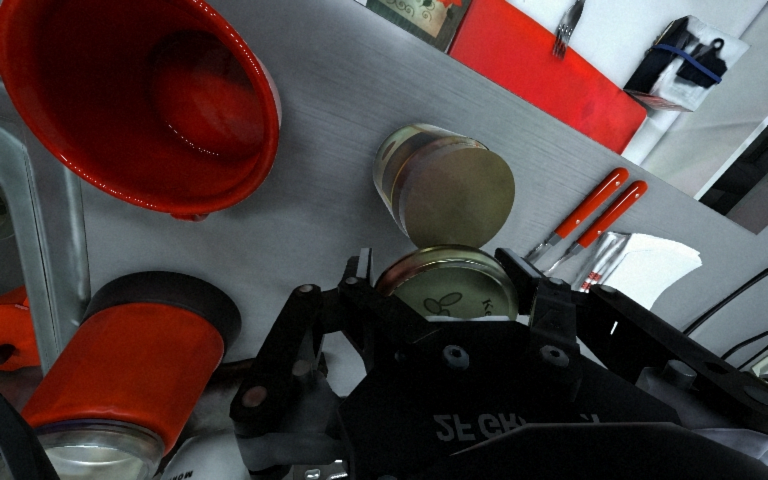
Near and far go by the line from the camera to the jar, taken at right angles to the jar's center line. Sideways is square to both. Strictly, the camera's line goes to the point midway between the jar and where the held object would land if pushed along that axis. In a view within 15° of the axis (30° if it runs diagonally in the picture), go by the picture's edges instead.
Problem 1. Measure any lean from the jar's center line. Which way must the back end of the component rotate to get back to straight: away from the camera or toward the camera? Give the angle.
Away from the camera, 8°

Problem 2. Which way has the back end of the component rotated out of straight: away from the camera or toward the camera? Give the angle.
Toward the camera, 8°

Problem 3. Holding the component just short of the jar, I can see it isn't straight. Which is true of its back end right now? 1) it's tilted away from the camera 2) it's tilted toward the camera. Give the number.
2

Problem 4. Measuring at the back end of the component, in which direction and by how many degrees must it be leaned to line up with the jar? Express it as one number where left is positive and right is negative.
-8°

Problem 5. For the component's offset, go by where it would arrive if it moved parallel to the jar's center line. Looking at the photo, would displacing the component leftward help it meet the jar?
No

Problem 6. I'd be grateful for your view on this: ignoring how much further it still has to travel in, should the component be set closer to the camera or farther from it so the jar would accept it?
closer

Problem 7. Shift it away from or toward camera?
Toward
